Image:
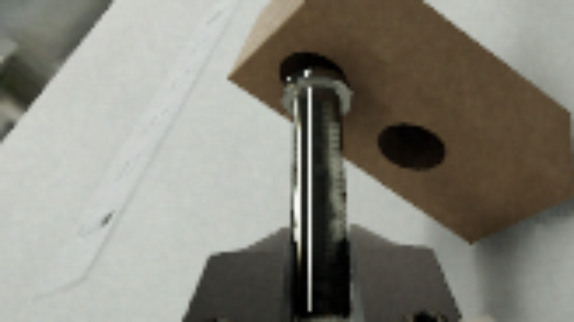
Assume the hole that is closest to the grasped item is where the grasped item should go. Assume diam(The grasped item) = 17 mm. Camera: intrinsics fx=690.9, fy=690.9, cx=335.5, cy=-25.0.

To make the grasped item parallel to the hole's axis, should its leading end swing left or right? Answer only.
Right
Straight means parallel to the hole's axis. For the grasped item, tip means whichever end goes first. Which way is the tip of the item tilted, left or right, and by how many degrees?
Left, 16 degrees
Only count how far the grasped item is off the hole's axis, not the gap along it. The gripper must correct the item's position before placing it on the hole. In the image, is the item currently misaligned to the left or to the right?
To the right
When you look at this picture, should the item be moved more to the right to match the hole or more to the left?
left
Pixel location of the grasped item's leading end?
(316, 91)
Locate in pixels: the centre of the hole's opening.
(313, 78)
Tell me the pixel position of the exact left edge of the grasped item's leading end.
(283, 85)
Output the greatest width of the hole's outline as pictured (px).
71
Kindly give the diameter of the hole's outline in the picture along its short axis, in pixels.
48
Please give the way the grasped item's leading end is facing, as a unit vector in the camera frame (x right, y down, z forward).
[-0.03, -0.61, 0.79]
